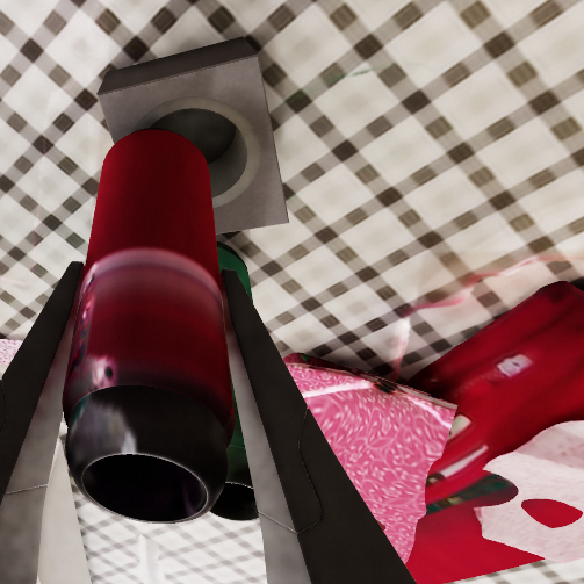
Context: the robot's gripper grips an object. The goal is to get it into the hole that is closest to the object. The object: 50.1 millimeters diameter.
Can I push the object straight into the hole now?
Not yet. Move the object 18 mm right and 3 mm toward the camera. Then push it straight in.
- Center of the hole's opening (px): (192, 157)
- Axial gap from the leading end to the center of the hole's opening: 4 mm
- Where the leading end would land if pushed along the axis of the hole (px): (155, 163)
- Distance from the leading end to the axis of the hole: 19 mm
